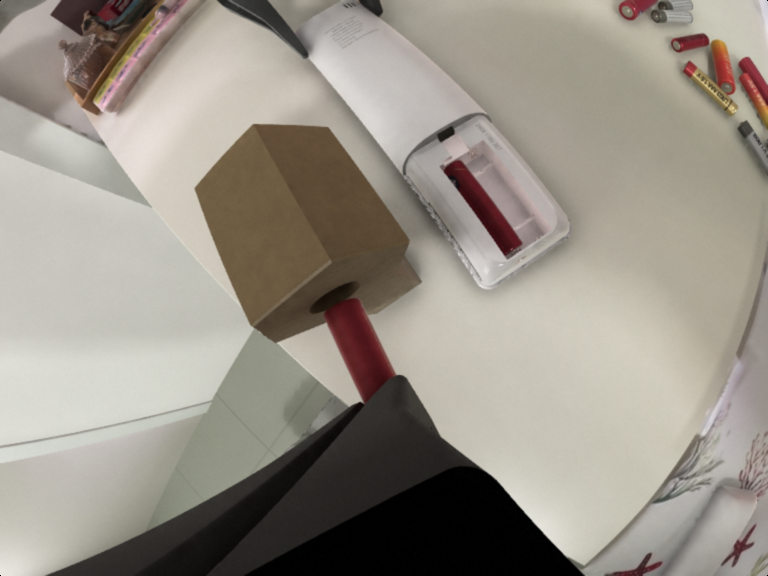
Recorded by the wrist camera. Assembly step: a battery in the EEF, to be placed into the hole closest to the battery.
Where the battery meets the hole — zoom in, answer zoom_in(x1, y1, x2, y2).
zoom_in(250, 250, 420, 420)
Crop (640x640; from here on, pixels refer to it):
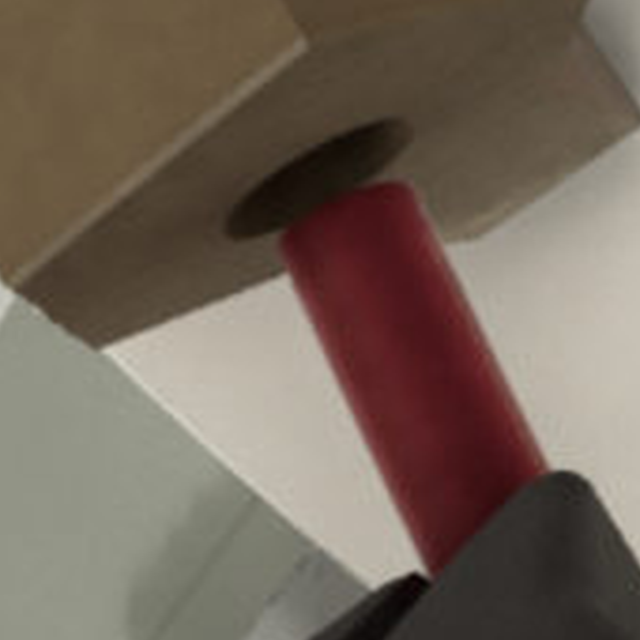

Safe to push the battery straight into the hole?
Not yet. Swing the battery's back end 6° to the right, pivoting on its leading end. Move the battery 1.9 mm away from the viewer. Then slide it straight in.

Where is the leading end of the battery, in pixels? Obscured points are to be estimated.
(341, 208)

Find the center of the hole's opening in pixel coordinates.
(321, 180)

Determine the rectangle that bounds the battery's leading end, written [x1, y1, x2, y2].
[270, 172, 410, 242]

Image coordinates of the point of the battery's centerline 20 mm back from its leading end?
(470, 482)

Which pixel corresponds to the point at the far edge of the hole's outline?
(334, 203)

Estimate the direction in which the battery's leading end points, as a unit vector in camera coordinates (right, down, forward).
[-0.43, -0.87, 0.22]

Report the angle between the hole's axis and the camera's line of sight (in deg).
75°

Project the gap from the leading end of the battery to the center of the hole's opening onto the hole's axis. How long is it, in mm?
2.9 mm

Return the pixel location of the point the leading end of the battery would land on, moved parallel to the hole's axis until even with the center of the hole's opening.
(320, 172)

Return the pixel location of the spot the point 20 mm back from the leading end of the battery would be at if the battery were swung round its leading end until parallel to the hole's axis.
(497, 467)

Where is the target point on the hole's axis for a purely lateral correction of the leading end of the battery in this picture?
(341, 215)
